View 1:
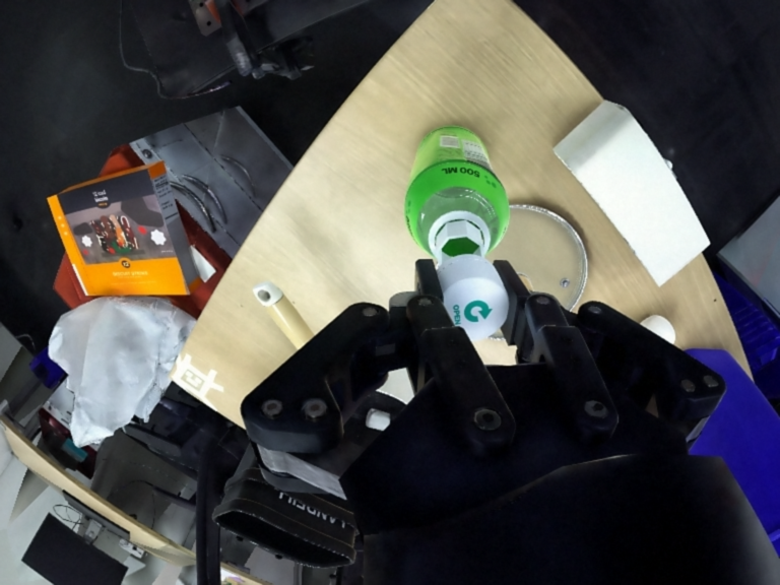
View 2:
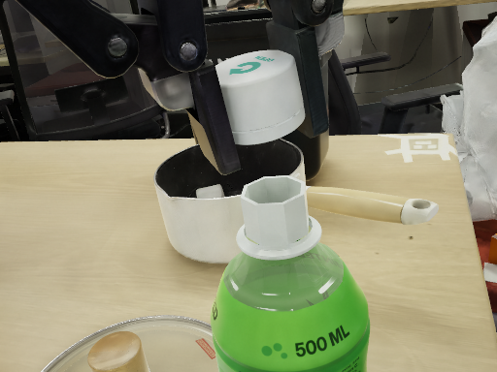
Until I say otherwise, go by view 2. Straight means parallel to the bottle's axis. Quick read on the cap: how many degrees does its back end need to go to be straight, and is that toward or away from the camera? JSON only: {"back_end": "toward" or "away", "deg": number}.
{"back_end": "away", "deg": 6}

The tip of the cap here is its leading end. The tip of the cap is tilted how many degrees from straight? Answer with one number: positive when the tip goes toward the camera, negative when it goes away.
-6°

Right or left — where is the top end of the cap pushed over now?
It is pushed over to the left.

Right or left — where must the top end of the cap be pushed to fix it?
It must be pushed to the right.

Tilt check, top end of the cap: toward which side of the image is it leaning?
Left

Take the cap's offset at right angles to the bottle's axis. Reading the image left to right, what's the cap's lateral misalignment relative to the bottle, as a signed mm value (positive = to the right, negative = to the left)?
-1 mm

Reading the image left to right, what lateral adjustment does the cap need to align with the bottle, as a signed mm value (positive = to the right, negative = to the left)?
+1 mm
